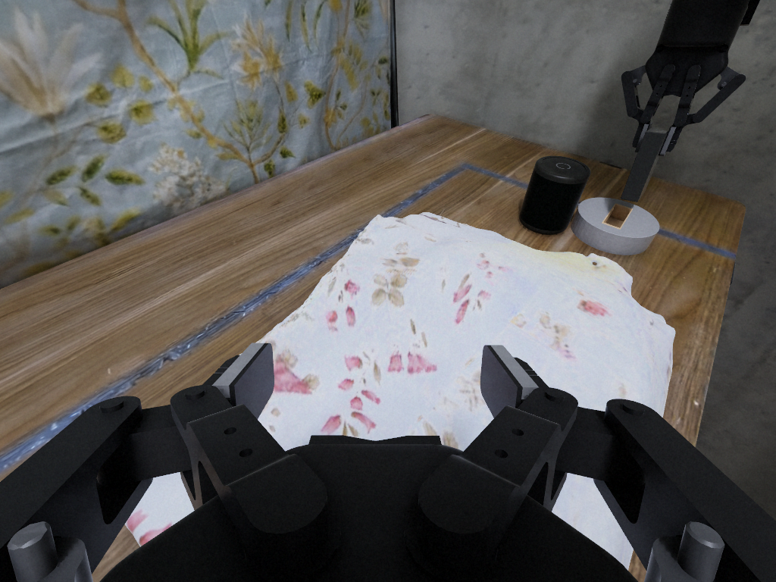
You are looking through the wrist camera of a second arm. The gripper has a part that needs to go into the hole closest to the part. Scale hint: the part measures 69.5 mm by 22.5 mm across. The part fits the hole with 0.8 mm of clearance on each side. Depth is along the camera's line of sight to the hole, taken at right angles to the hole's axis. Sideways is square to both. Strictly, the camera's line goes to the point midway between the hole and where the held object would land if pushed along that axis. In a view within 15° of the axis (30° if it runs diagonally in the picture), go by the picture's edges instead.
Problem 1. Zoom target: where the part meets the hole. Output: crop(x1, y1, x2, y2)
crop(540, 120, 720, 300)
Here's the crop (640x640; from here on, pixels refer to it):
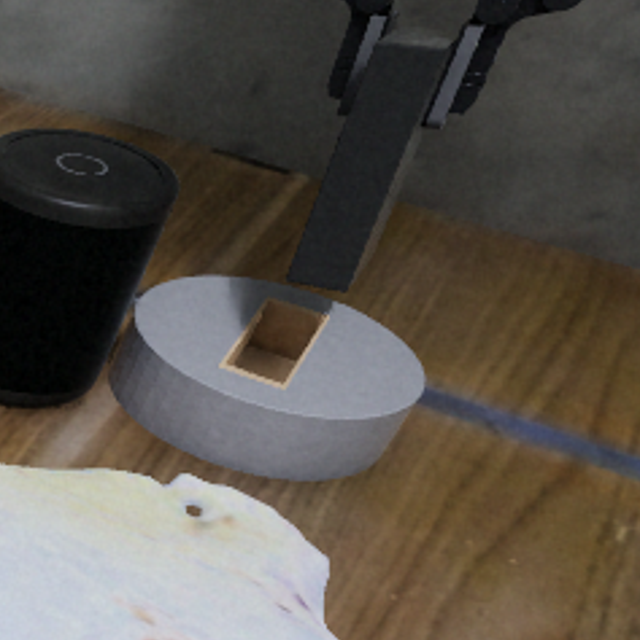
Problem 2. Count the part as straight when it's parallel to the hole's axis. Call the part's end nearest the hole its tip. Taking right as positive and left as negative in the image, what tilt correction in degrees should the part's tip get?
-7°
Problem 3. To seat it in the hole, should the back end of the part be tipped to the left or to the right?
right
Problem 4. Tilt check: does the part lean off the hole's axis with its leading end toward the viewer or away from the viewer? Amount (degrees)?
toward, 10°
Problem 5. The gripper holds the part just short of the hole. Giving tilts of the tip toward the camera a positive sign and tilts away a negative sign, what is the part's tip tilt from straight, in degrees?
+10°
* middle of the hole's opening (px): (275, 340)
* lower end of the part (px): (329, 268)
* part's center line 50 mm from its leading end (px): (377, 147)
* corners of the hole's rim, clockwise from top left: (268, 301), (324, 319), (283, 384), (224, 363)
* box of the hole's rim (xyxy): [224, 301, 324, 384]
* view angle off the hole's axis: 64°
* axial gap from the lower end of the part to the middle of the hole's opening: 36.2 mm
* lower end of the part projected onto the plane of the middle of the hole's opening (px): (289, 341)
